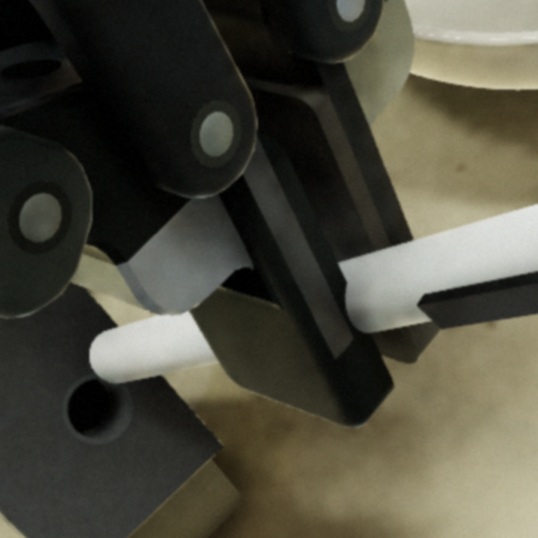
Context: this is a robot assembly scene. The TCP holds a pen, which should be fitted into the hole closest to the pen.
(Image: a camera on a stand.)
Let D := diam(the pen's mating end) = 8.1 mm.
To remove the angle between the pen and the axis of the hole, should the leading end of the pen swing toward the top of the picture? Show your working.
Leading end at (112, 357)
50 mm back along its center line: (258, 320)
If it were straight, that would be at (222, 379)
The difference has a component of 57.0 px toward the top of the picture
At about 8.3 px/mm, that's 57.0 / 8.3 = 6.9 mm
Its back end leans asin(6.9 / 50) = 8° that way, so its leading end points toward the bottom of the picture
So: Yes
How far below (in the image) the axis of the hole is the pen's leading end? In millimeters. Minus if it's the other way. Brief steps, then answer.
Leading end at (112, 357), hole at (98, 408)
Gap along the axis ≈ 7.4 mm
Pushed straight in, it lands at (100, 354)
Its miss has a component of 54.1 px toward the top of the picture
Scale that way ≈ 6.43 px/mm
Offset = 54.1 / 6.43 = 8.4 mm
So: -8.4
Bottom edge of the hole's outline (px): (98, 438)
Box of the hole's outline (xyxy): [67, 379, 127, 438]
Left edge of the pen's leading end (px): (86, 357)
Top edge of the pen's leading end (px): (110, 330)
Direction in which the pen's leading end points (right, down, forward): [-0.56, 0.08, 0.82]
